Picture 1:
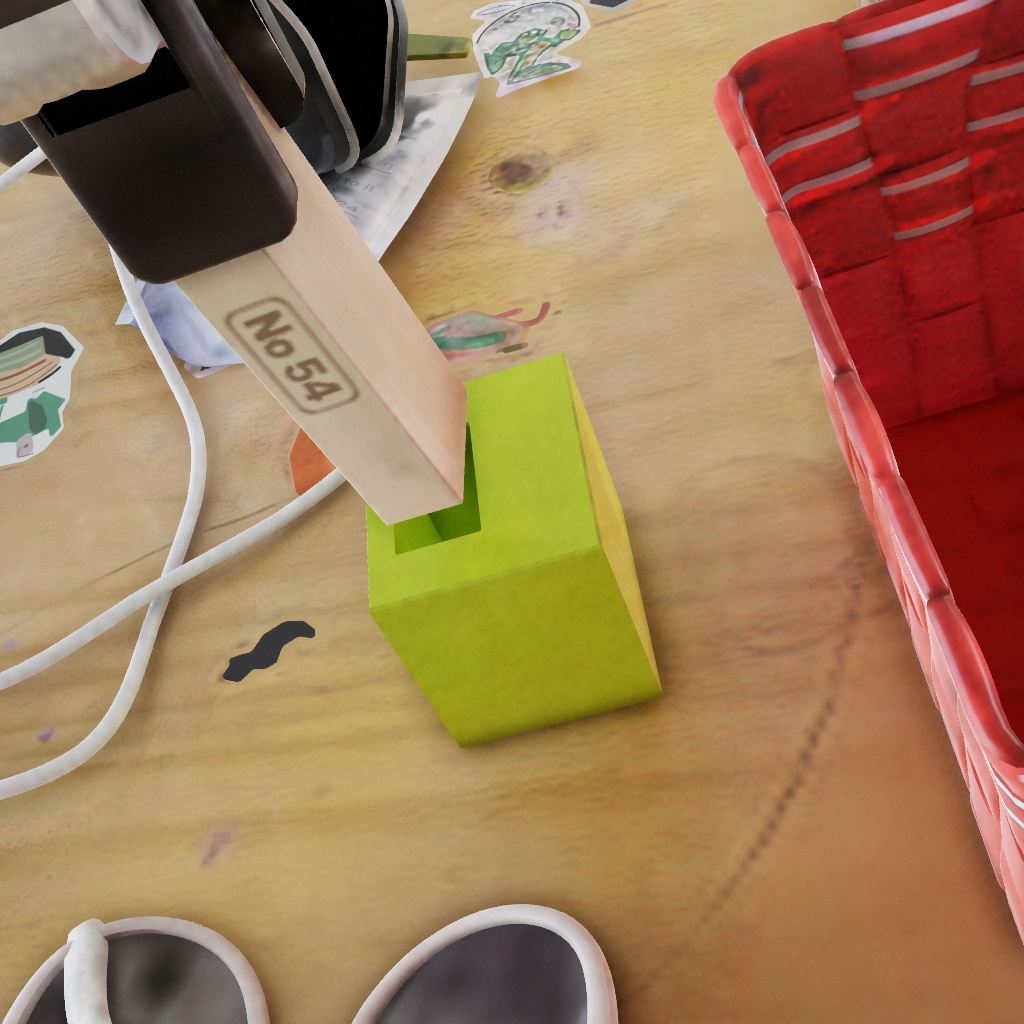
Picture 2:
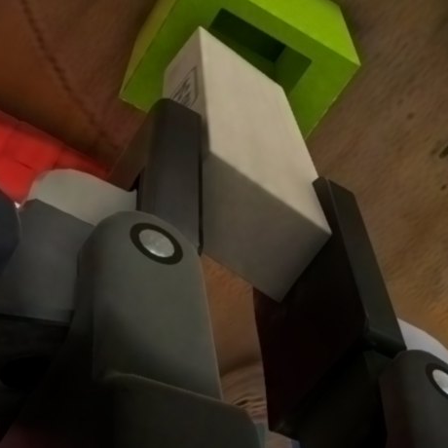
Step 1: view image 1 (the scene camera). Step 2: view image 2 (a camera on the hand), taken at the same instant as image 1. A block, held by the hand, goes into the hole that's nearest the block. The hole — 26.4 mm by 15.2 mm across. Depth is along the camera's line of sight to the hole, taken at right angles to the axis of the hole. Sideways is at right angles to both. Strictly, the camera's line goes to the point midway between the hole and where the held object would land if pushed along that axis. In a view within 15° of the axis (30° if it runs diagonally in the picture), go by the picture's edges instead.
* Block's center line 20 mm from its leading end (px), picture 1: (366, 376)
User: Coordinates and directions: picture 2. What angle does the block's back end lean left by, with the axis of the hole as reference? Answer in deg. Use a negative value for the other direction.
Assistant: -3.7
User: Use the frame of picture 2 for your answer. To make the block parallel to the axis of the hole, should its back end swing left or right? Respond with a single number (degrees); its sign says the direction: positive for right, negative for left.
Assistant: -3.7
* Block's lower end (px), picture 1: (428, 456)
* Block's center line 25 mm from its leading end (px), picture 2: (230, 115)
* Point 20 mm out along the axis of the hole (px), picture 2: (253, 93)
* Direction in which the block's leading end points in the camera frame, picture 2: [-0.07, -0.37, 0.93]
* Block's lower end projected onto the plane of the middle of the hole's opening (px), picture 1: (454, 504)
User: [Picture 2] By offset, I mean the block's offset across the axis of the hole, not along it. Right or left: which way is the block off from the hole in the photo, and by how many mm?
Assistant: Left, 7 mm
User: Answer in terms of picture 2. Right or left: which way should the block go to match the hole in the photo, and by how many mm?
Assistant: Right, 7 mm
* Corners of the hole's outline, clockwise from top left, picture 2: (221, 7), (313, 60), (279, 107), (189, 57)
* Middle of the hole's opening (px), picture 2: (251, 59)
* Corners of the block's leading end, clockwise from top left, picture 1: (397, 412), (468, 389), (464, 504), (386, 527)
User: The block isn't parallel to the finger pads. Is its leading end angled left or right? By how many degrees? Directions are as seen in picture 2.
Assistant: 2.0 deg right
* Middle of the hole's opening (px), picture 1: (433, 485)
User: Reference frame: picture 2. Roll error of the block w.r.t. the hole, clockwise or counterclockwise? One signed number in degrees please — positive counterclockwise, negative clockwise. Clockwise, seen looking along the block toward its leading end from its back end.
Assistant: -7.0
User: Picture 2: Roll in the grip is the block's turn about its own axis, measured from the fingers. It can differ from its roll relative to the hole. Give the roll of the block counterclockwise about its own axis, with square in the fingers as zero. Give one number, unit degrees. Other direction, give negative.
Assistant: -7.1
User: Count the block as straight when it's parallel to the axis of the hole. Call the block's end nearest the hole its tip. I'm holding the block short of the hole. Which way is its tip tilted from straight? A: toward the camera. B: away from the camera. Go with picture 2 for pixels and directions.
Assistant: B
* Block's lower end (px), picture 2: (224, 79)
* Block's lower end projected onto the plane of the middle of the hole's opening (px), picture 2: (224, 58)
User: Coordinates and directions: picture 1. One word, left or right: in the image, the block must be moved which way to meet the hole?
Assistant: left
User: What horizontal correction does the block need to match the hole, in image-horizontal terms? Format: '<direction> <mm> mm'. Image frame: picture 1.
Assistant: left 2 mm
